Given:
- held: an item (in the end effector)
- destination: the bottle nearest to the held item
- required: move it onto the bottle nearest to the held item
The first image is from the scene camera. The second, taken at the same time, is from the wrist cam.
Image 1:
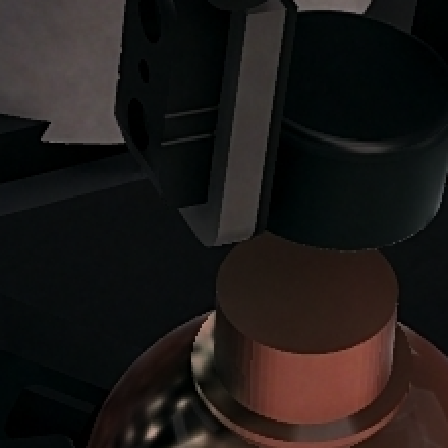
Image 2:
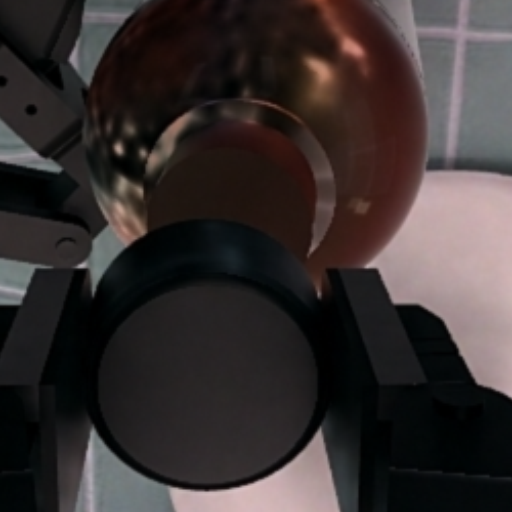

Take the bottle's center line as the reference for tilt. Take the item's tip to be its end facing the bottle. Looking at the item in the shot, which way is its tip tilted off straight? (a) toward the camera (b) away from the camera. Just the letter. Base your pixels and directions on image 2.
b
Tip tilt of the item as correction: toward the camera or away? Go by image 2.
As correction, the tip should be tilted 3° toward the camera.
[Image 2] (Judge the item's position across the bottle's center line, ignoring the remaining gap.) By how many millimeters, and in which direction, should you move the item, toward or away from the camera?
4 mm toward the camera
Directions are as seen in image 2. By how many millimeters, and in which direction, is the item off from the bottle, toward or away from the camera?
4 mm away from the camera
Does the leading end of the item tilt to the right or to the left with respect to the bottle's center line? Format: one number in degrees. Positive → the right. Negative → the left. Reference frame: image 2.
-7
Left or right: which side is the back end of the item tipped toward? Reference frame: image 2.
Right
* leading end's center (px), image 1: (326, 175)
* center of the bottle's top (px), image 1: (307, 287)
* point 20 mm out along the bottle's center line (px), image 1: (313, 182)
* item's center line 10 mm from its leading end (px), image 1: (338, 115)
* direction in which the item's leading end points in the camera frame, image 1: [-0.20, 0.74, 0.64]
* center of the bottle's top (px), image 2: (228, 227)
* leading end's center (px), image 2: (205, 327)
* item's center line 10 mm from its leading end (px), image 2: (206, 362)
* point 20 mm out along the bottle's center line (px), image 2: (213, 283)
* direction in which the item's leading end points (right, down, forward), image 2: [-0.02, -0.31, 0.95]
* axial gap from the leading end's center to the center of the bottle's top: 0.025 m
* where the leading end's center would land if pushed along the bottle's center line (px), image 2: (226, 252)
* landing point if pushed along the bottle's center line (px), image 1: (317, 308)
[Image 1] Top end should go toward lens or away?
toward
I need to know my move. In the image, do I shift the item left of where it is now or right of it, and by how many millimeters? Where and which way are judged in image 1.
Left of it, 2 mm
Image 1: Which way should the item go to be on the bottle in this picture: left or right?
left
